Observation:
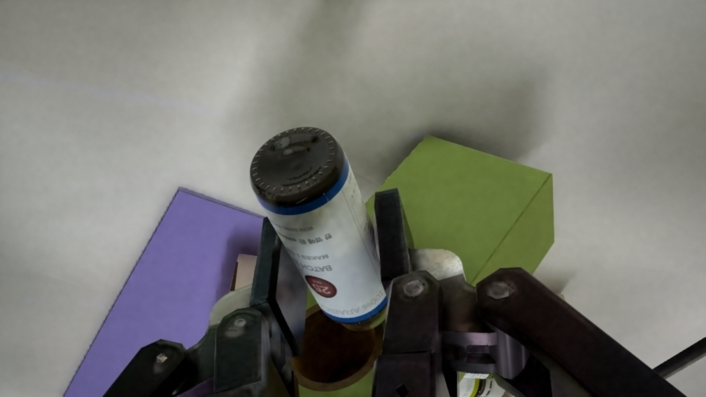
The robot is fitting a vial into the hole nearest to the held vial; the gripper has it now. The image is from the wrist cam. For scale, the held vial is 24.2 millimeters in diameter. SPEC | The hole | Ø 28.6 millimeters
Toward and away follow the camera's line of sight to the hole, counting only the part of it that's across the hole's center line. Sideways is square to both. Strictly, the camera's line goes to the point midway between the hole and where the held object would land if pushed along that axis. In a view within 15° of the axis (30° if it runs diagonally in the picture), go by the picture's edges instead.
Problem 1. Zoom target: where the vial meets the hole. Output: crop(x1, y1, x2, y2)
crop(210, 17, 590, 397)
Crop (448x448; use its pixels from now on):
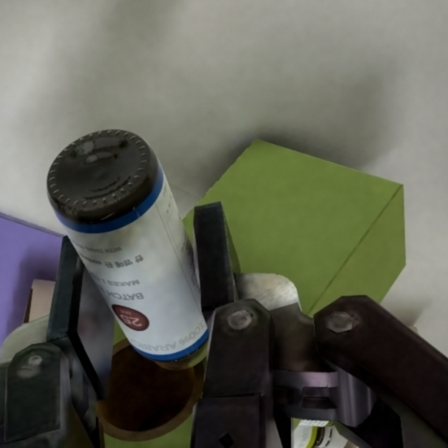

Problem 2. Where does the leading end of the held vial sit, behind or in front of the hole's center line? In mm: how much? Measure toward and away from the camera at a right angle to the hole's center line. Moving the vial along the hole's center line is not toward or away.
Behind, 1.8 mm

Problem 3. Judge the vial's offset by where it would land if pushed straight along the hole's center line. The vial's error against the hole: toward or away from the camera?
Away

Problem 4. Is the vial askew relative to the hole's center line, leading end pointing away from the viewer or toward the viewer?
Away

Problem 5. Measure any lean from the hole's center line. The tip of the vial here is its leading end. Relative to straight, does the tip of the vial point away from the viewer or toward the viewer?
away

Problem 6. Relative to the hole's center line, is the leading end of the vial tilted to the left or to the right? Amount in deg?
Right, 2°

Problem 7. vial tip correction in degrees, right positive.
-2
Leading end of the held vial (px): (180, 340)
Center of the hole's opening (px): (144, 383)
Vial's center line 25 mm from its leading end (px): (156, 289)
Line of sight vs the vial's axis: 33°
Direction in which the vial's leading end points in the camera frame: [0.25, 0.63, 0.74]
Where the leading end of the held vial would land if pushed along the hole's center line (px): (187, 357)
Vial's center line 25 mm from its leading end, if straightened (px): (157, 283)
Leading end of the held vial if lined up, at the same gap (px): (135, 366)
